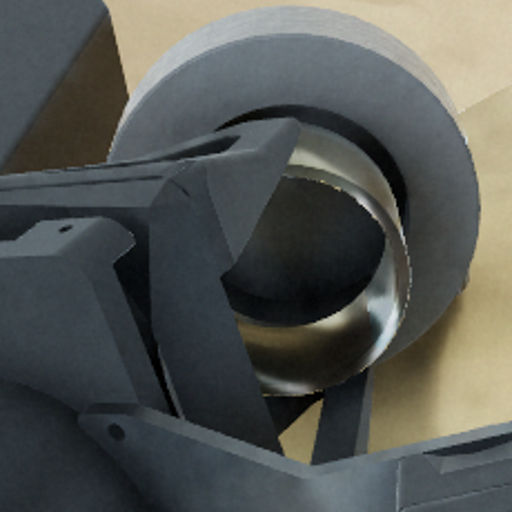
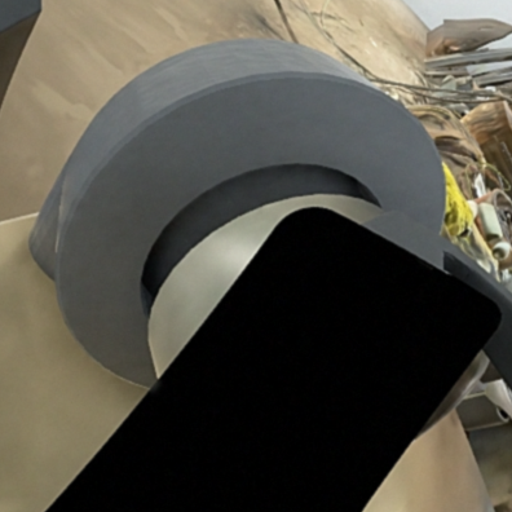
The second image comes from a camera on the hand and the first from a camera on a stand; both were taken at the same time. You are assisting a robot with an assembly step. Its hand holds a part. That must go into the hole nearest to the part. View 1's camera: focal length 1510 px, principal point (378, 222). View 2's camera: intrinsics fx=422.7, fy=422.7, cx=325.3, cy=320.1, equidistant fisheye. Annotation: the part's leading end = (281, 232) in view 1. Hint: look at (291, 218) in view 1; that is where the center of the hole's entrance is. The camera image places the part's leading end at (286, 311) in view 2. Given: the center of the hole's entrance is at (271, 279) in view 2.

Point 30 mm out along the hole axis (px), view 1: (290, 269)
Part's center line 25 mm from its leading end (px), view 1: (283, 275)
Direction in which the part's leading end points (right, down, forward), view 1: [-0.07, -0.37, 0.93]
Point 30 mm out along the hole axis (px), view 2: (325, 391)
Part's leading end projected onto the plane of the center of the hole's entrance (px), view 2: (268, 272)
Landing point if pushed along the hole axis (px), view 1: (282, 213)
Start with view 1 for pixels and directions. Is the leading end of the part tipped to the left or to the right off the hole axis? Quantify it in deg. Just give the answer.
Left, 1°
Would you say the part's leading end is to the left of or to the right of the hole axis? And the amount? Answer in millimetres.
Left, 2 mm
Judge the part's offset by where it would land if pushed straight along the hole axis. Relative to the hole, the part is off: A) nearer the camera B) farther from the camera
A
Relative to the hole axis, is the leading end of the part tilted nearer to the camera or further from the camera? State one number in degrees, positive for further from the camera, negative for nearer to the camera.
+1
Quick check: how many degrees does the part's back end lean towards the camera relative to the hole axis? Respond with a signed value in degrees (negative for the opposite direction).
+1
